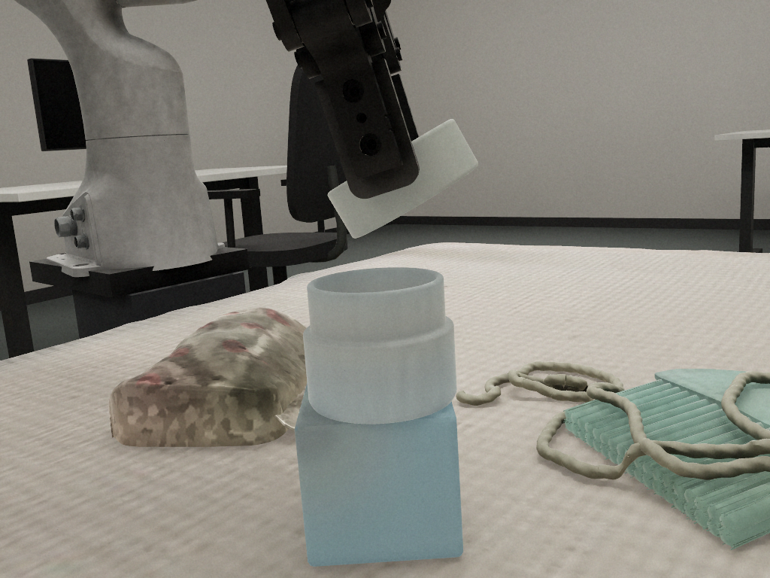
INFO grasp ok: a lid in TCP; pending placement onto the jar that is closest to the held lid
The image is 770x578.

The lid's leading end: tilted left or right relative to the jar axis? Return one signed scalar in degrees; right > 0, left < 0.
+26.9

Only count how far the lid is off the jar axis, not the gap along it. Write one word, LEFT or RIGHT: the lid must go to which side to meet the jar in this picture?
LEFT

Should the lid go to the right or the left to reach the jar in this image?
The left

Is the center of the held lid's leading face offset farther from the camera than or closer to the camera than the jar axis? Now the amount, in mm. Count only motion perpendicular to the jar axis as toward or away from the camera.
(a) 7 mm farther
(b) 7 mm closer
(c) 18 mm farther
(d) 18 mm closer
c

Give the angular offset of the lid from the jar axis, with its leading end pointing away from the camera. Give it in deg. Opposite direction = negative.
-1.9

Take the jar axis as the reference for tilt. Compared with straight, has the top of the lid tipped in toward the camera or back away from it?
It has tipped 1.9 degrees back away from the camera.
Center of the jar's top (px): [375, 279]
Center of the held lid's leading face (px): [415, 202]
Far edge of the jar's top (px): [376, 267]
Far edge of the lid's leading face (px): [414, 198]
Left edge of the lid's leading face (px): [353, 238]
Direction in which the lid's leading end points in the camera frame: [0.51, 0.85, 0.14]
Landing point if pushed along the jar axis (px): [419, 267]
